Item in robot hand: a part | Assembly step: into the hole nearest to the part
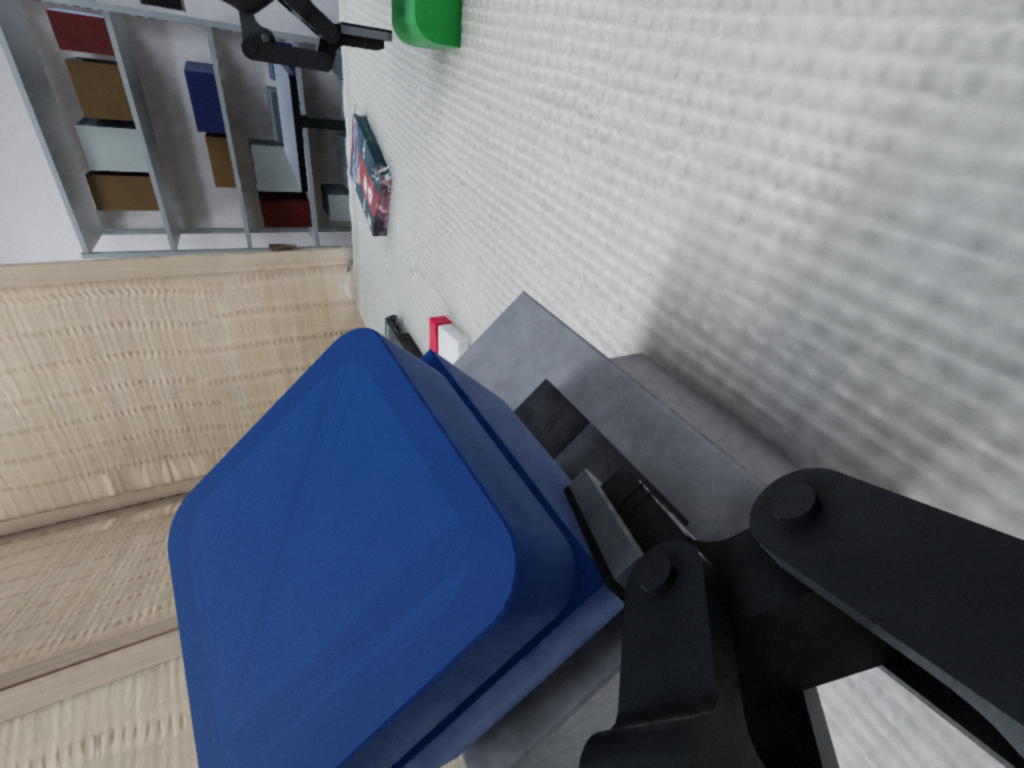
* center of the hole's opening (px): [525, 516]
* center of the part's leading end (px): [483, 557]
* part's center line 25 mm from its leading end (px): [426, 552]
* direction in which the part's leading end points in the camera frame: [0.45, 0.35, 0.82]
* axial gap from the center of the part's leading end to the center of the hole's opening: 7.8 mm
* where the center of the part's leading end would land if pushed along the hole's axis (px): [499, 562]
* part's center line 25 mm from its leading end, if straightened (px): [418, 535]

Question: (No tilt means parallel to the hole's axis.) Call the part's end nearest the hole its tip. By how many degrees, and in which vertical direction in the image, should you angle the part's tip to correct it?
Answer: 5.5° down

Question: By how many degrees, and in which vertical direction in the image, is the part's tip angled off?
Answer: 5.5° up

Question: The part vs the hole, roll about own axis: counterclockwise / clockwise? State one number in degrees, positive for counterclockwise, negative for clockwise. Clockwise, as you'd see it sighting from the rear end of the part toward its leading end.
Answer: -1.3

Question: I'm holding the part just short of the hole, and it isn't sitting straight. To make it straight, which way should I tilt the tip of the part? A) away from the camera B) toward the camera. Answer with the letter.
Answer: B

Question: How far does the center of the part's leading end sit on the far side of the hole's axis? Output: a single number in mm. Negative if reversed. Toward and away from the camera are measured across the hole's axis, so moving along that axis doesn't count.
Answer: +2.9

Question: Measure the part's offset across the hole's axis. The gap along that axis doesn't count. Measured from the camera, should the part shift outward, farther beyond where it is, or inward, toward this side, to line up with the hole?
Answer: Inward

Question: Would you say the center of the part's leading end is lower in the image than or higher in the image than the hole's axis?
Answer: lower

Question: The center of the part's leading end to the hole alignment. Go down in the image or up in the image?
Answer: up
